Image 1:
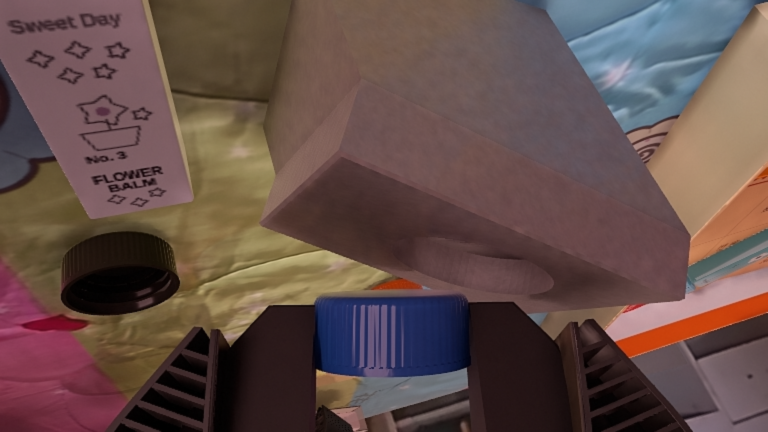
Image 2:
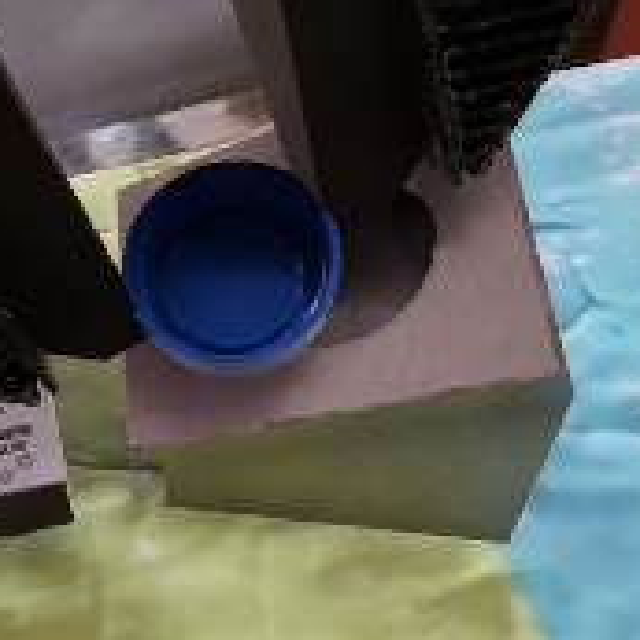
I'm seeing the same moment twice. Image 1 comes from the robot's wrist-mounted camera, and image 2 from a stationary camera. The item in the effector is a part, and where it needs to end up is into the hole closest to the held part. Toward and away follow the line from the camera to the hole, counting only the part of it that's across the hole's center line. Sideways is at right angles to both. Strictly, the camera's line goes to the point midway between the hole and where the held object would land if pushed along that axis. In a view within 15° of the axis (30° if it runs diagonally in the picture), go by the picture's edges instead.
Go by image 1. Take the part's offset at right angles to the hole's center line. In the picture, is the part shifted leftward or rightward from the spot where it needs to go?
It's shifted leftward.
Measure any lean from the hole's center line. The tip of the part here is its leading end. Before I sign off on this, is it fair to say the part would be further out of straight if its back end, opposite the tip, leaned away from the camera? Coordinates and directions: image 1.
Yes
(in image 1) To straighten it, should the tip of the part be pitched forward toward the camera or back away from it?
The tip should be pitched back away from the camera.
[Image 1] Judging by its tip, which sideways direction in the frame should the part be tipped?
Right
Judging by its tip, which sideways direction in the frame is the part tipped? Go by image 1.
Left
